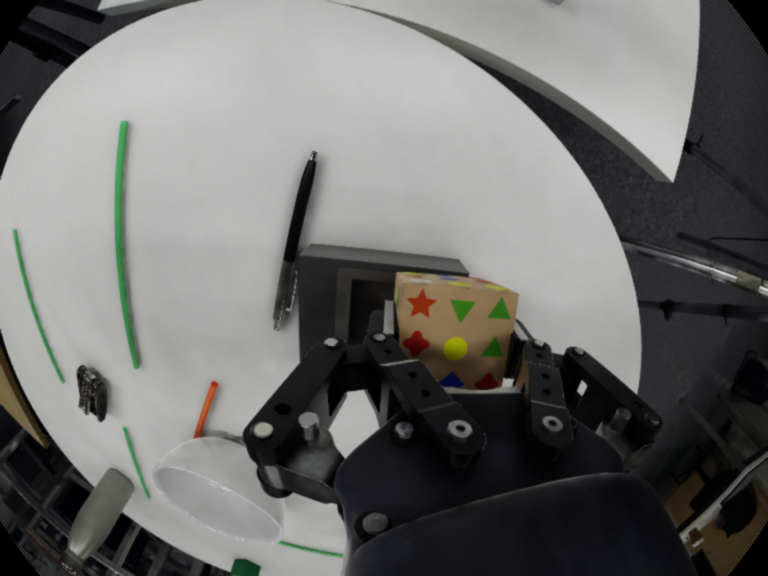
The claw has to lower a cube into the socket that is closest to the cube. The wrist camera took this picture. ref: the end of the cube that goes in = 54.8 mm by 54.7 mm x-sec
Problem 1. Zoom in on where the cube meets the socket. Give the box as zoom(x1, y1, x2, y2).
zoom(310, 180, 610, 480)
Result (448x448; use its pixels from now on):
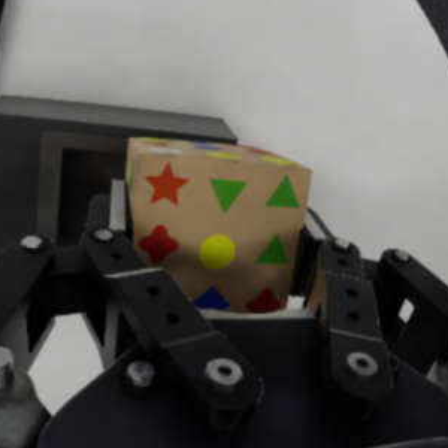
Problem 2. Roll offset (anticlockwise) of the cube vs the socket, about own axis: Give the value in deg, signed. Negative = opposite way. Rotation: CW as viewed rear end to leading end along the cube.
2
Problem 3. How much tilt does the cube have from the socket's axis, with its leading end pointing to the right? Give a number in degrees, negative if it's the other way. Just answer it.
-3
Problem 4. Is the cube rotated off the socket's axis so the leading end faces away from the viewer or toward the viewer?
Away
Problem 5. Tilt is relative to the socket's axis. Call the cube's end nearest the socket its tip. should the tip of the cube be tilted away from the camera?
no
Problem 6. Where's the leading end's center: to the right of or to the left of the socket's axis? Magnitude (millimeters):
Right, 29 mm
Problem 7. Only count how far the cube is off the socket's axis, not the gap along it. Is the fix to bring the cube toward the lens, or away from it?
Away from the lens, 4 mm.
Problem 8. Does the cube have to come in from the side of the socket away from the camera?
No
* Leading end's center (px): x=188, y=205
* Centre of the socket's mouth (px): x=120, y=218
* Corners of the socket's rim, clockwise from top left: x=56, y=146, x=200, y=162, x=176, y=279, x=49, y=267
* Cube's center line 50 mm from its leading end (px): x=213, y=245
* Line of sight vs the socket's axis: 28°
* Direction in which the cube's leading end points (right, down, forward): [0.01, -0.15, 0.99]
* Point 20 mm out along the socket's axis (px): x=120, y=242
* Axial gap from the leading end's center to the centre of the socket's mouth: 5 mm
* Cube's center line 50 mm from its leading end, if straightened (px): x=208, y=276
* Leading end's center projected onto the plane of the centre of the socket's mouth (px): x=187, y=200
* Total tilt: 13°
